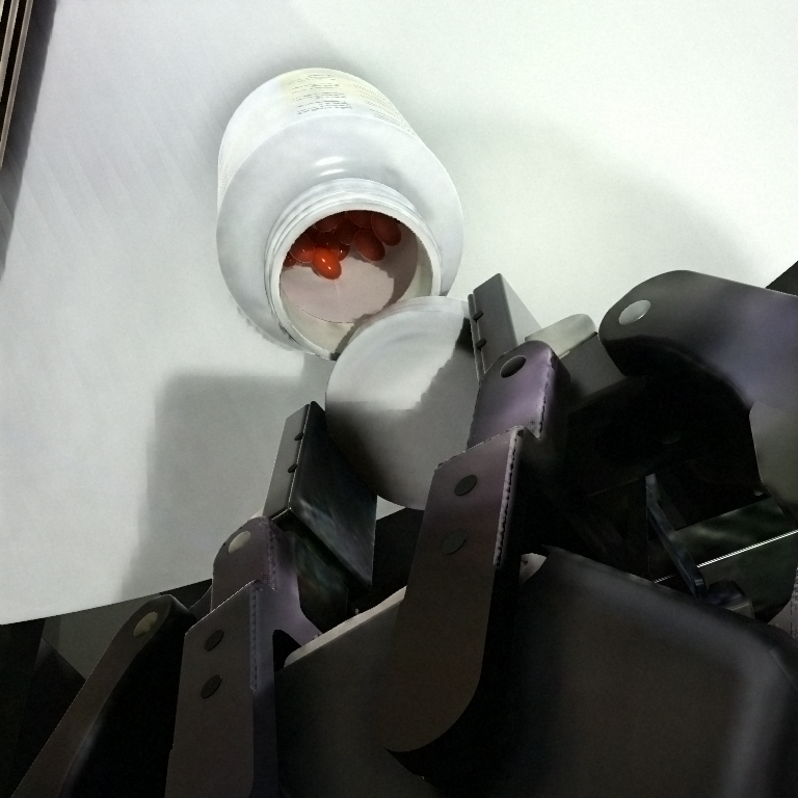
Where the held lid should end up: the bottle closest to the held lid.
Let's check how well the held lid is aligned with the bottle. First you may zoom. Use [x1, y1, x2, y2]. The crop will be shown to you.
[130, 80, 600, 550]
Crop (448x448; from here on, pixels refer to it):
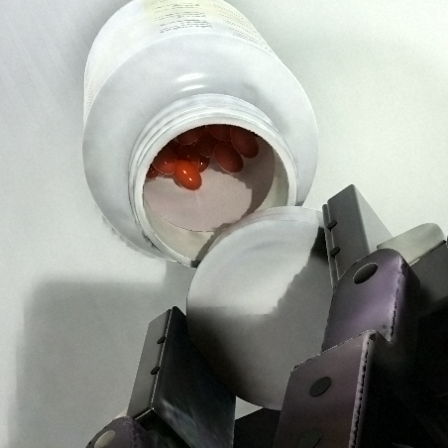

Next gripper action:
Swing the held lid's back end 14 deg to the right and 15 deg further from the camera, pivoting on its leading end. Move the held lid 6.6 mm to the left and 20.1 mm nearer to the camera. Then guide it straight on.
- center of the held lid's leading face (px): (291, 301)
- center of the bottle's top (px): (216, 196)
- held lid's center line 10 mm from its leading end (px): (285, 317)
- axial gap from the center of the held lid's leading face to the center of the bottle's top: 18.1 mm
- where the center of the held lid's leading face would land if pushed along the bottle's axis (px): (275, 263)
